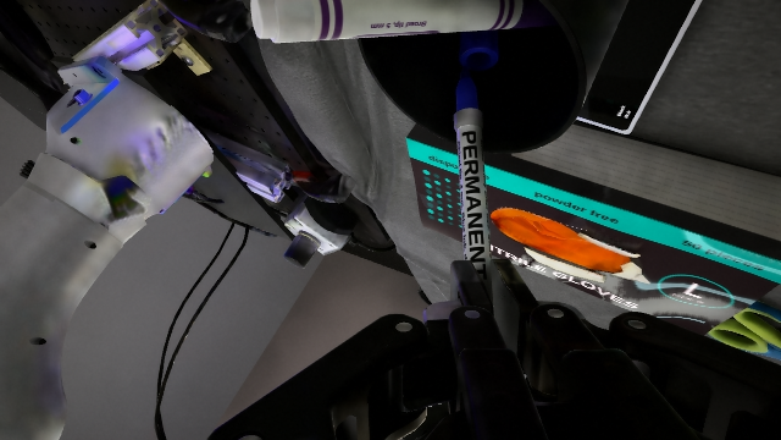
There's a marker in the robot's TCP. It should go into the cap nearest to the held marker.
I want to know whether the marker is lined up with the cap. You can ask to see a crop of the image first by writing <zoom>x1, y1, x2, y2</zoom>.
<zoom>400, 10, 530, 140</zoom>
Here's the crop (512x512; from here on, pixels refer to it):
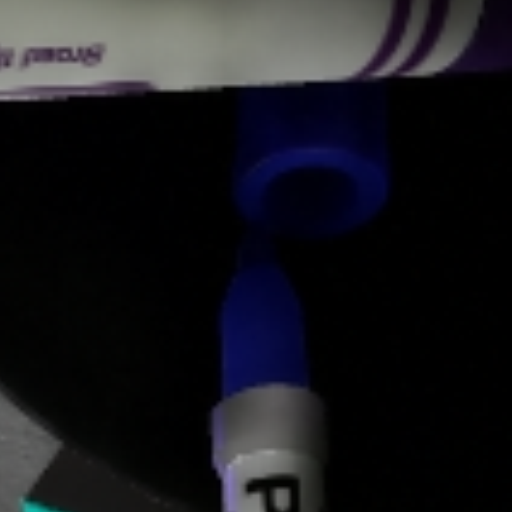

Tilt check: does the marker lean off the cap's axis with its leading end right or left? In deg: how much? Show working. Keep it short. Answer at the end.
Leading end at [254, 224]
20 mm back along its center line: [266, 389]
If it were straight, that would be at [251, 390]
The difference has a component of 14.7 px right
At about 9.9 px/mm, that's 14.7 / 9.9 = 1.5 mm
Its rear end leans asin(1.5 / 20) = 4° that way, so its leading end points left
Final answer: 4° left

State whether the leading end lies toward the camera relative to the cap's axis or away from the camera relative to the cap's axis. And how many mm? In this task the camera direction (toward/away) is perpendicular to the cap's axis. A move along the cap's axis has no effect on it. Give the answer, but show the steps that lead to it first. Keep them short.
Leading end at [254, 224], cap at [310, 196]
Gap along the axis ≈ 1.7 mm
Pushed straight in, it lands at [254, 210]
Its miss has a component of 11.7 px away from the camera
Scale that way ≈ 5.81 px/mm
Offset = 11.7 / 5.81 = 2.0 mm
Final answer: 2.0 mm away
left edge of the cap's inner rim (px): [263, 198]
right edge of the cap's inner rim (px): [357, 194]
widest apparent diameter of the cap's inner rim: 93 px
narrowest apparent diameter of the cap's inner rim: 55 px
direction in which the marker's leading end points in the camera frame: [-0.01, -0.95, 0.31]
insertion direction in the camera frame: [0.06, -0.95, 0.29]
